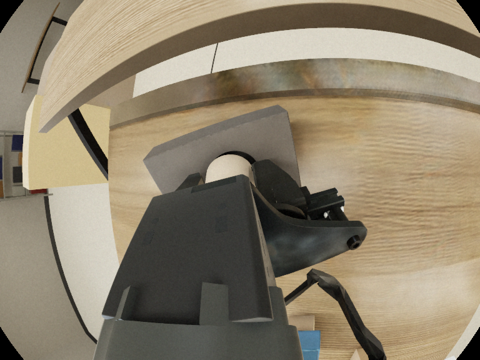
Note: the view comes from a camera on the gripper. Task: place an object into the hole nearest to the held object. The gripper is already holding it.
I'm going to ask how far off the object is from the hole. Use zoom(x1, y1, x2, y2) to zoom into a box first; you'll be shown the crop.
zoom(180, 110, 280, 210)
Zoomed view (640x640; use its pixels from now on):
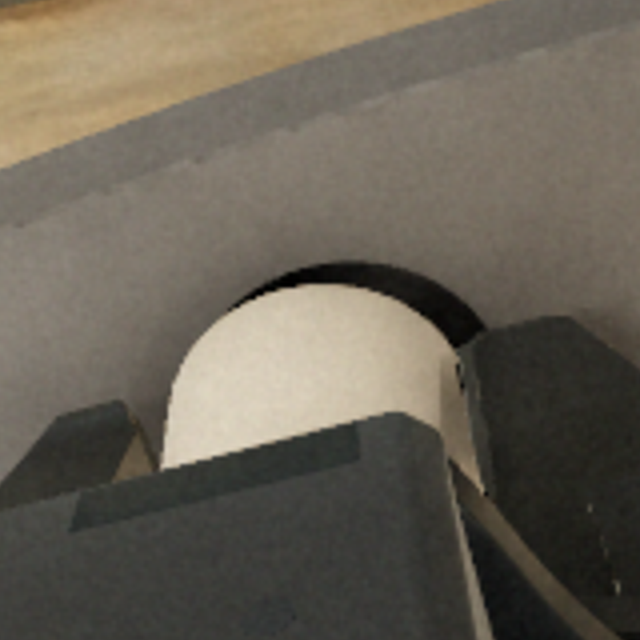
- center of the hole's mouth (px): (347, 407)
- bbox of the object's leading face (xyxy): [170, 282, 469, 536]
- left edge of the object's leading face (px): (170, 427)
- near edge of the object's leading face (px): (310, 279)
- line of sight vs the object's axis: 31 degrees
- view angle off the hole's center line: 30 degrees
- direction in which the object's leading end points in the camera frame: [-0.07, -0.53, 0.84]
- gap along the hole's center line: 1.9 mm
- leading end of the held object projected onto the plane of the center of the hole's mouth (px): (319, 407)
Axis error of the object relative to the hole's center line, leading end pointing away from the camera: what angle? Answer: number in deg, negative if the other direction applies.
-1
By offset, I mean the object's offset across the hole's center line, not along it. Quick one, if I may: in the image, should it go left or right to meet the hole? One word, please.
right
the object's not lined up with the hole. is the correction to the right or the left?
to the right
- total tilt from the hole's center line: 1 degree
